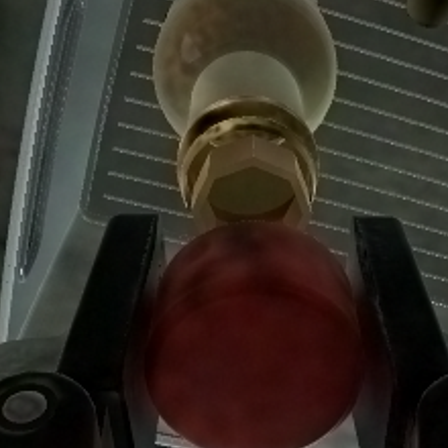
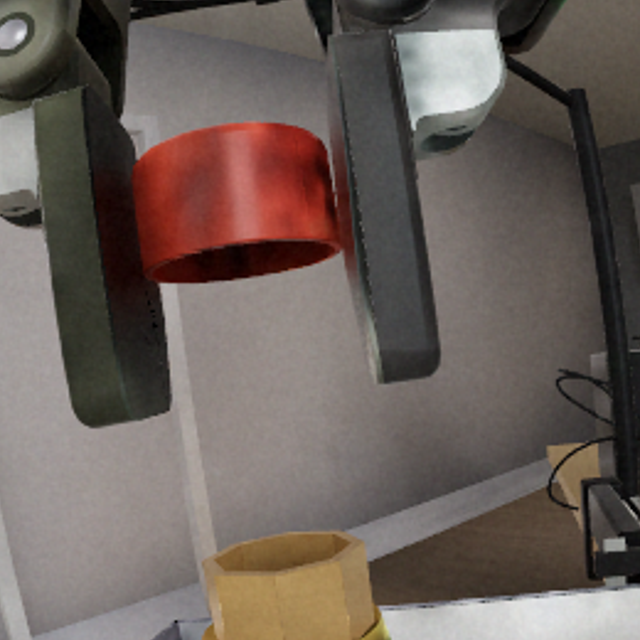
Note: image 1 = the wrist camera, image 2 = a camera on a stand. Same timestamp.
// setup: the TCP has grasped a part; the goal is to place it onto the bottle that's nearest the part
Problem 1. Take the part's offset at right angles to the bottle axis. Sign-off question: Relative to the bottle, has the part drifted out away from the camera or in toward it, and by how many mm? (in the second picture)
Out away from the camera, 4 mm
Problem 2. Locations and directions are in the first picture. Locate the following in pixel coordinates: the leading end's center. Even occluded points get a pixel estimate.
[254, 311]
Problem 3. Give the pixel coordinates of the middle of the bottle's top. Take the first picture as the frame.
[250, 213]
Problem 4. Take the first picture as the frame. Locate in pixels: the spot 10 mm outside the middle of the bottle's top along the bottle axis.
[251, 242]
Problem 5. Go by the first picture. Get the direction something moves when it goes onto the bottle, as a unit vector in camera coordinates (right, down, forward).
[-0.06, -0.54, 0.84]
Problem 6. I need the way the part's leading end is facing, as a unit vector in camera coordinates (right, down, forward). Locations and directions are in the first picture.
[-0.06, -0.54, 0.84]
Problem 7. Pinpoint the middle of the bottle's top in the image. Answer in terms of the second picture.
[281, 551]
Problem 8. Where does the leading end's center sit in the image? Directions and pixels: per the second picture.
[243, 263]
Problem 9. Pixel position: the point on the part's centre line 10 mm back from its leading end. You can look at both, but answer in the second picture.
[233, 185]
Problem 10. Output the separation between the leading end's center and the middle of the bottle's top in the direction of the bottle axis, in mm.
35
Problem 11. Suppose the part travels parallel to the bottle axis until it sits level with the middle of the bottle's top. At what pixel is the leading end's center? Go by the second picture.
[283, 543]
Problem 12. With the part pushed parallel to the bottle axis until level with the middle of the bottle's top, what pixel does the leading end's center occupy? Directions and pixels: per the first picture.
[251, 193]
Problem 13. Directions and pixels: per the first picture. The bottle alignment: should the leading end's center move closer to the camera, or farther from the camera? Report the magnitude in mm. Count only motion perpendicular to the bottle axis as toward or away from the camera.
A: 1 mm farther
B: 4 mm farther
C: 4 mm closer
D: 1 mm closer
B
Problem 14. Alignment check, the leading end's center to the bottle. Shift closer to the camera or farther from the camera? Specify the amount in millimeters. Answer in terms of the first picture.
4 mm farther
